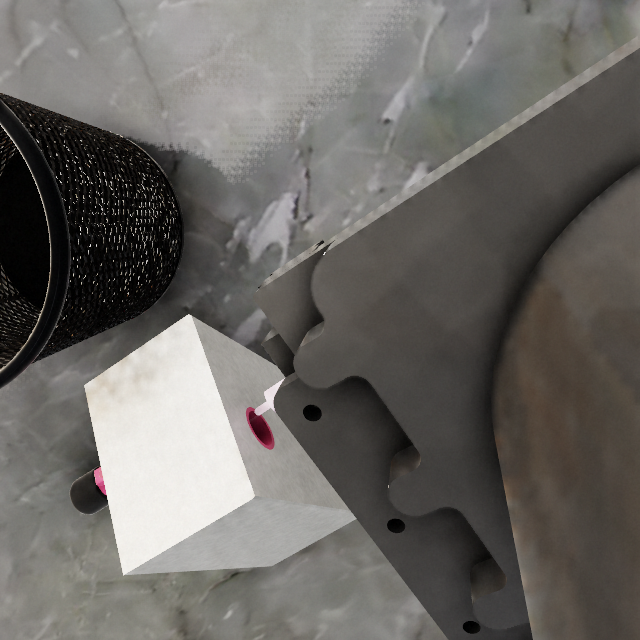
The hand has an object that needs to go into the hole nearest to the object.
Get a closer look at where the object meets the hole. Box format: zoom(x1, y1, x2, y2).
zoom(170, 350, 290, 470)
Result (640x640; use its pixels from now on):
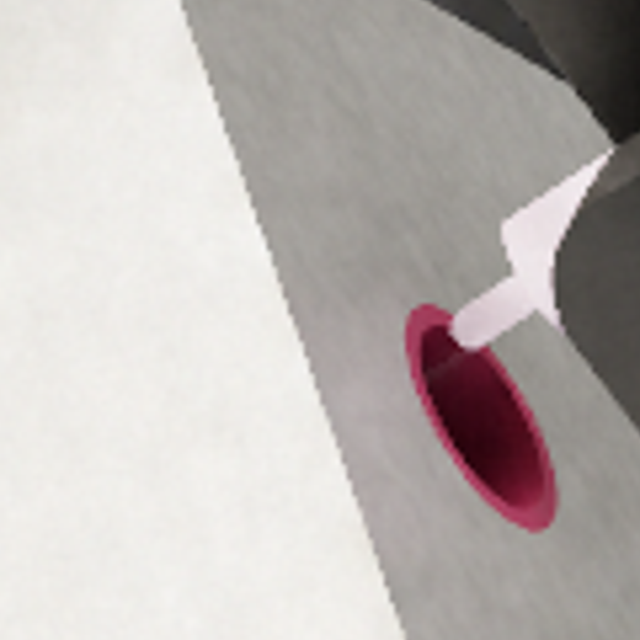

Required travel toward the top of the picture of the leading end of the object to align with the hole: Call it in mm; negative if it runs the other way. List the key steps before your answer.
Leading end at (455, 338), hole at (482, 416)
Gap along the axis ≈ 1.2 mm
Pushed straight in, it lands at (437, 349)
Its miss has a component of 80.5 px toward the top of the picture
Scale that way ≈ 18.01 px/mm
Offset = 80.5 / 18.01 = 4.5 mm
=> -4.5

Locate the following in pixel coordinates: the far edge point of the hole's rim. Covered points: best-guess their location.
(513, 395)

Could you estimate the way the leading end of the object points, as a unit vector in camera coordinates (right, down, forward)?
[-0.82, 0.55, 0.13]
